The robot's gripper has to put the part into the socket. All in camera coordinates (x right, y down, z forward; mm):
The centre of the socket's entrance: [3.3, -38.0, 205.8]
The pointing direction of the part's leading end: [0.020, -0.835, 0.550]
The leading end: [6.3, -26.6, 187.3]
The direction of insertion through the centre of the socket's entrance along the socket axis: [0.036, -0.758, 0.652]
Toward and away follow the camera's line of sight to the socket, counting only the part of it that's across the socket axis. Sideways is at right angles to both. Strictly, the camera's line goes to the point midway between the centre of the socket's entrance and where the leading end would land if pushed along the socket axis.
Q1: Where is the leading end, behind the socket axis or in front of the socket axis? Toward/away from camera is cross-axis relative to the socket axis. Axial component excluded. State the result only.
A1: In front

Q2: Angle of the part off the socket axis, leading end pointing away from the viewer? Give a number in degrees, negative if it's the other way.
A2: -7

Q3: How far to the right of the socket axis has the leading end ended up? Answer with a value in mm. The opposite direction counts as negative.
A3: 3.7

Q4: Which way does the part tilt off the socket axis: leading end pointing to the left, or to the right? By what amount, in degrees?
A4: 1° left
